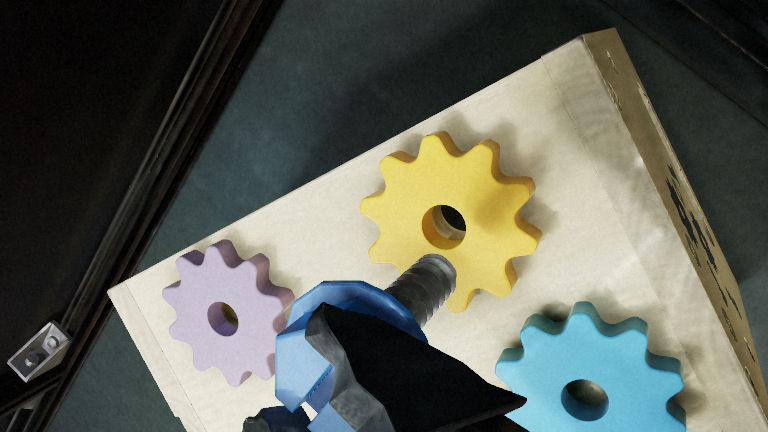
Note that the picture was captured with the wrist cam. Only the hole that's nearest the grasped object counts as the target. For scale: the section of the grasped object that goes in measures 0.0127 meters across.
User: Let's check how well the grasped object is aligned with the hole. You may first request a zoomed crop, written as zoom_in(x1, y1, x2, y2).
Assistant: zoom_in(320, 170, 520, 370)
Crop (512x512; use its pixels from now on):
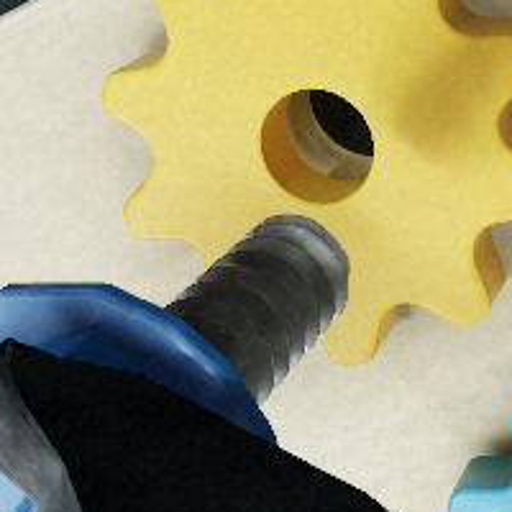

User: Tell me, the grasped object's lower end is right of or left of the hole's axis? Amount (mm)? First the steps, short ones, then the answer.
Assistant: Leading end at (301, 258), hole at (316, 146)
Gap along the axis ≈ 17.8 mm
Pushed straight in, it lands at (349, 206)
Its miss has a component of 35.8 px right
Scale that way ≈ 8.51 px/mm
Offset = 35.8 / 8.51 = 4.2 mm
=> right, 4.2 mm

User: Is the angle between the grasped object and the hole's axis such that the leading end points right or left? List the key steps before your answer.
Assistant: Leading end at (301, 258)
20 mm back along its center line: (224, 335)
If it were straight, that would be at (234, 330)
The difference has a component of 10.0 px left
At about 10.11 px/mm, that's 10.0 / 10.11 = 1.0 mm
Its back end leans asin(1.0 / 20) = 3° that way, so its leading end points right
=> right

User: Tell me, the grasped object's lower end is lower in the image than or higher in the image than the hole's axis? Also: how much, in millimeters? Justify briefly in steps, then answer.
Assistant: Leading end at (301, 258), hole at (316, 146)
Gap along the axis ≈ 17.8 mm
Pushed straight in, it lands at (349, 206)
Its miss has a component of 55.3 px down in the image
Scale that way ≈ 8.34 px/mm
Offset = 55.3 / 8.34 = 6.6 mm
=> lower, 6.6 mm

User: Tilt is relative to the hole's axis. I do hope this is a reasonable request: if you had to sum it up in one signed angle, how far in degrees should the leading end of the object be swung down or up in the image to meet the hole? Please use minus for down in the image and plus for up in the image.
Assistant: -2°

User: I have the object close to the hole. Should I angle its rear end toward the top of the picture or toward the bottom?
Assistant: Top

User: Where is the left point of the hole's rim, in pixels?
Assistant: (259, 139)

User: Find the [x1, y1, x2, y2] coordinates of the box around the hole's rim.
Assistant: [260, 89, 373, 202]

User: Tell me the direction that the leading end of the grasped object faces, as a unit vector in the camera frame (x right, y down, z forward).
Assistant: [0.43, -0.29, 0.86]

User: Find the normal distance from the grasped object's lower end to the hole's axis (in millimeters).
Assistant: 7.9 mm
